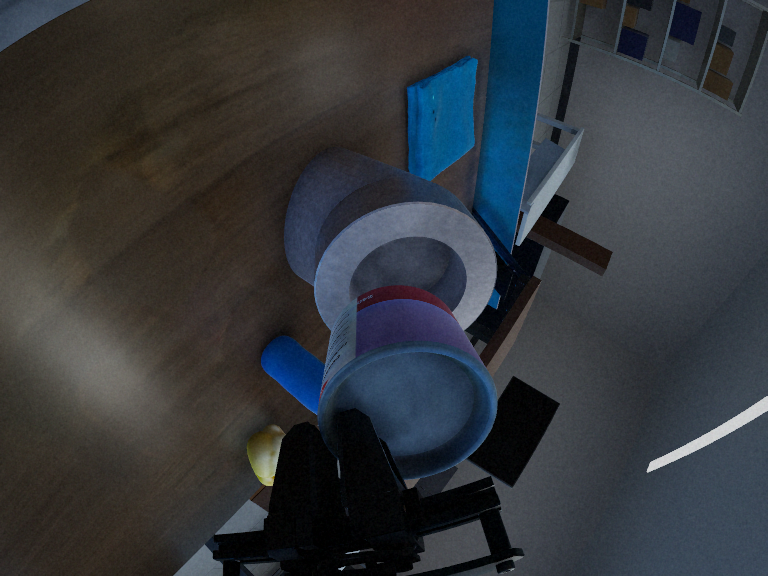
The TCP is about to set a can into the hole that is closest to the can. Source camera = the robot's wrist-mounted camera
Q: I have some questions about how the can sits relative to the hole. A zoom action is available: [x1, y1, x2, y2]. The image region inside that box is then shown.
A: [200, 190, 550, 540]
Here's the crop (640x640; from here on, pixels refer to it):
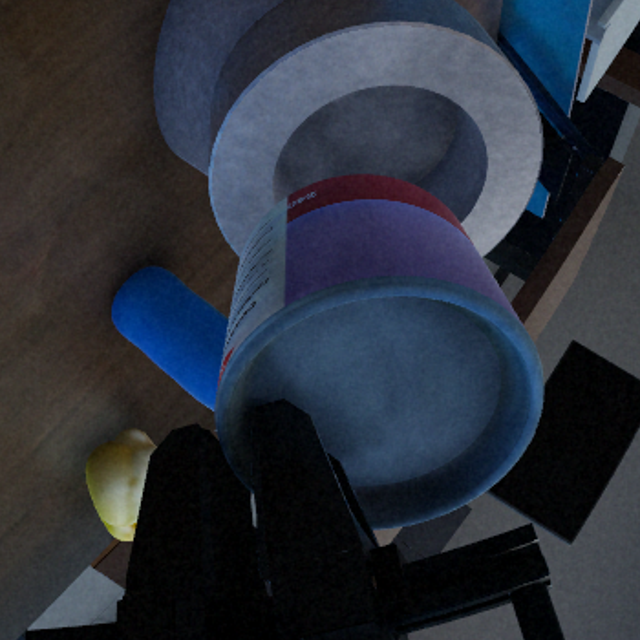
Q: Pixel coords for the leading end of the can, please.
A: (357, 284)
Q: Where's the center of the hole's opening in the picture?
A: (382, 182)
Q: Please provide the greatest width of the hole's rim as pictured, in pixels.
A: 219 px
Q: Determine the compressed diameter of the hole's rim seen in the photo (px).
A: 173 px
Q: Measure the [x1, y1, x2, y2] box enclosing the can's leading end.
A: [237, 173, 473, 378]
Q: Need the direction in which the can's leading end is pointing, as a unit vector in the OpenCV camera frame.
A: [-0.07, -0.37, 0.93]
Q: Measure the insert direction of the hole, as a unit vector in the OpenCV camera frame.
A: [-0.14, -0.58, 0.80]
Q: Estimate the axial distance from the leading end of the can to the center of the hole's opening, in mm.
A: 35 mm
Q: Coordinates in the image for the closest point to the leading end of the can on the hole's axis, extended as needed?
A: (408, 261)
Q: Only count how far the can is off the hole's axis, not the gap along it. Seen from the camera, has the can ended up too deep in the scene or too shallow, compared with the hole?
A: Too deep
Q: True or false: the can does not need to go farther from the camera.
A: True
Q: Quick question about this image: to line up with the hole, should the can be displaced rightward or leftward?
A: It should be displaced rightward.
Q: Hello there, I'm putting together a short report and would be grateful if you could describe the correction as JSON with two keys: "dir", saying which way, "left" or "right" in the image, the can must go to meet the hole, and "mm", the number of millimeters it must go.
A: {"dir": "right", "mm": 15}
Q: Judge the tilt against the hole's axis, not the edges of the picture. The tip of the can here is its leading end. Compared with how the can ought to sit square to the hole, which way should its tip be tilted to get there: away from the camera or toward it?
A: Toward it
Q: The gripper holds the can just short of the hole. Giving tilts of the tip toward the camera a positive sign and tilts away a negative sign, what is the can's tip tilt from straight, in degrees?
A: -15°
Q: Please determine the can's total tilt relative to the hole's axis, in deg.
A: 15°
